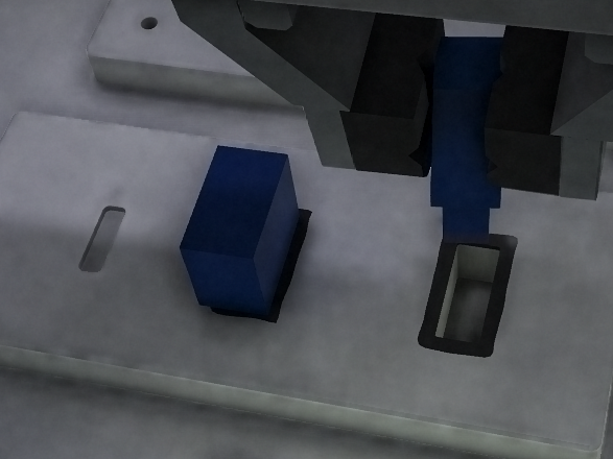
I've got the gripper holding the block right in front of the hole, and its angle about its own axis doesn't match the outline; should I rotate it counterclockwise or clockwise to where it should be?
Rotate it 9° clockwise.

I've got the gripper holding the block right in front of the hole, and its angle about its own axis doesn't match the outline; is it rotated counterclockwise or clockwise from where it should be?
It's rotated 9° counterclockwise from where it should be.

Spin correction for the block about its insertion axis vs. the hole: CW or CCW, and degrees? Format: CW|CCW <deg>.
CW 9

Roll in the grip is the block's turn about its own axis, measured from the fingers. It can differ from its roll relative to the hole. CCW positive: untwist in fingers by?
-9°

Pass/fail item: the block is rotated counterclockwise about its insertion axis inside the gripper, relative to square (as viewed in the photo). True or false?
True

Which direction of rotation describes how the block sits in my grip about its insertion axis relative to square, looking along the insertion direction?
Counterclockwise

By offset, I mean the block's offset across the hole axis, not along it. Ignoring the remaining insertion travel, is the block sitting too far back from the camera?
Yes.

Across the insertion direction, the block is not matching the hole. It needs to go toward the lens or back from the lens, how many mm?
Toward the lens, 1.9 mm.

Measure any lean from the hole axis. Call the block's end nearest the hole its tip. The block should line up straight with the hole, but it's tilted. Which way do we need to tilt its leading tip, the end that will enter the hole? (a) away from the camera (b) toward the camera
a

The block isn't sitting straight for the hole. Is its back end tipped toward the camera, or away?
Away

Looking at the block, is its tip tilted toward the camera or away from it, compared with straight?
toward
